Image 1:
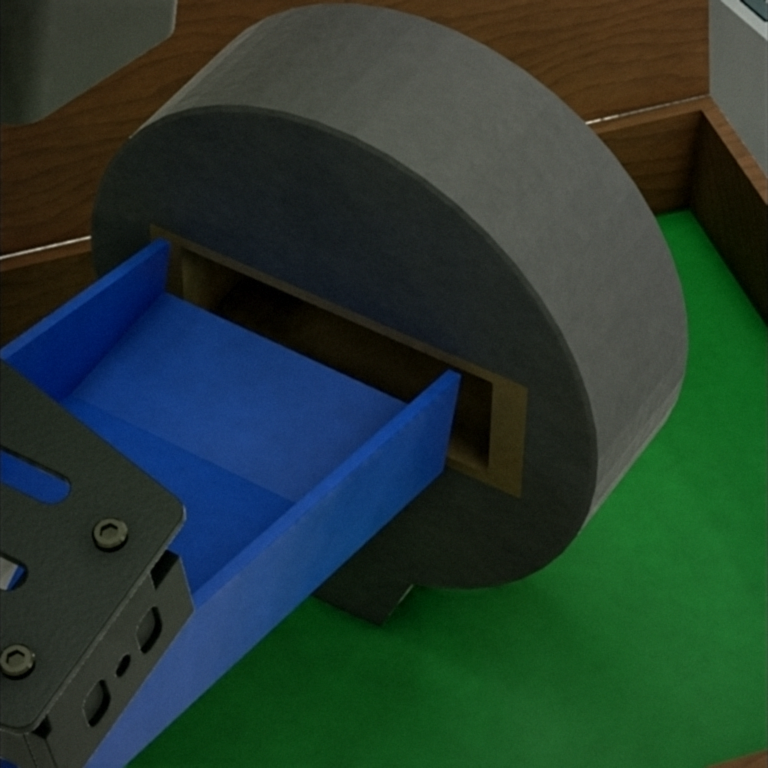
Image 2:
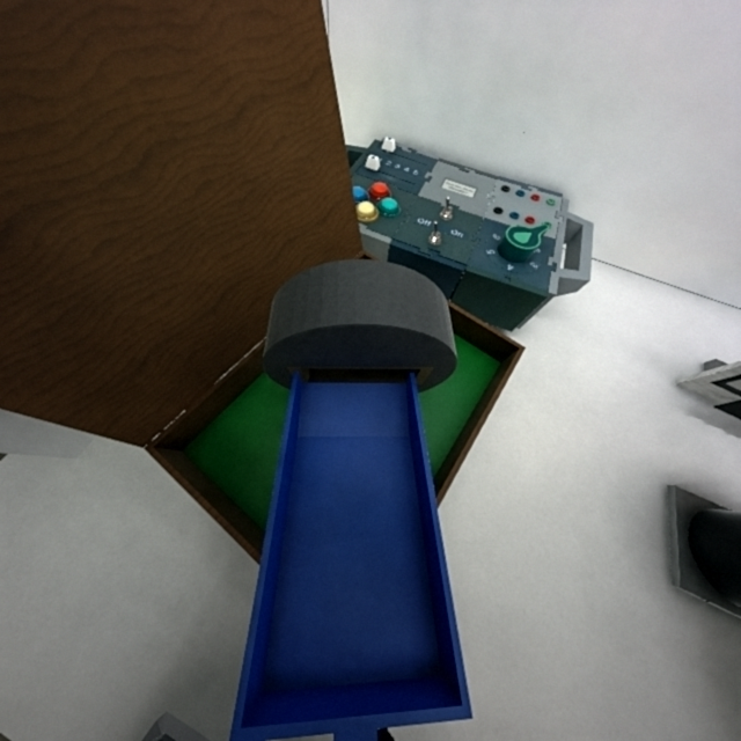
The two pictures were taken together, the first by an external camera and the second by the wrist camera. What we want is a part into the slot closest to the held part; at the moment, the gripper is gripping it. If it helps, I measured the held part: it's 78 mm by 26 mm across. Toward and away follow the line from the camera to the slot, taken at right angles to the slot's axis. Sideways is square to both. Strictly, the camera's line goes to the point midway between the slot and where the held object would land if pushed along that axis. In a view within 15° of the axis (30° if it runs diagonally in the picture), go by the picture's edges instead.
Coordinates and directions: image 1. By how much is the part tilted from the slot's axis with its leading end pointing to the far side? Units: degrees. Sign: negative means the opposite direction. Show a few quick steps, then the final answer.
If it were straight, the part would be seen about 53° from end-on
It's seen about 43° from end-on
Its rear end leans 53 - 43 = 10° to the near side, so its leading end points to the far side
=> 10
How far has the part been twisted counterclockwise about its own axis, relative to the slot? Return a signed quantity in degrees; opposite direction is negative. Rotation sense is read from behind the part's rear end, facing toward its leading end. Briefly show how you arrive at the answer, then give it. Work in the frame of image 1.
Across its leading end, its midline runs from (153, 285) to (452, 423)
Matched to the slot, that would run from (153, 288) to (452, 420)
So it's rolled about 1° clockwise
=> -1
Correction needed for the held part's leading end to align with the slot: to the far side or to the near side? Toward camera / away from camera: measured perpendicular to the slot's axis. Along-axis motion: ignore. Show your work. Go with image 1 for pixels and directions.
Image 1: leading end at (299, 353), slot at (333, 359)
Image 2: leading end at (354, 382), slot at (361, 376)
Let g be the gap along the axis, d the offset away from image 1's camera, and s the offset to the right in image 1
s ≈ -6.5 mm
In image 1 it looks 3.9 mm out along the axis: 0.8 g + 0.6 d = 3.9
In image 2 it looks -4.5 mm across the axis (right is positive): -0.51 d + 0.86 s = -4.5
Solving: g = 6.5 mm, d = -2.1 mm
=> far side
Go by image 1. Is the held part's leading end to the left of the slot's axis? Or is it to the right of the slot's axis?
left
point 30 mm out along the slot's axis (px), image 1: (258, 442)
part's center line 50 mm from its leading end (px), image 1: (172, 455)
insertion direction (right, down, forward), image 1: [0.53, -0.60, 0.61]
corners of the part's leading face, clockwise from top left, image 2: (293, 371), (414, 372), (406, 392), (300, 392)
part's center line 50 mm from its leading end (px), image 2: (354, 456)
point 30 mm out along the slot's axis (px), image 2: (361, 418)
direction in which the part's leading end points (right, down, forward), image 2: [-0.04, -0.82, 0.58]
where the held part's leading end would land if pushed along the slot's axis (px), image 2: (354, 374)
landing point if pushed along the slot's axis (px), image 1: (315, 335)
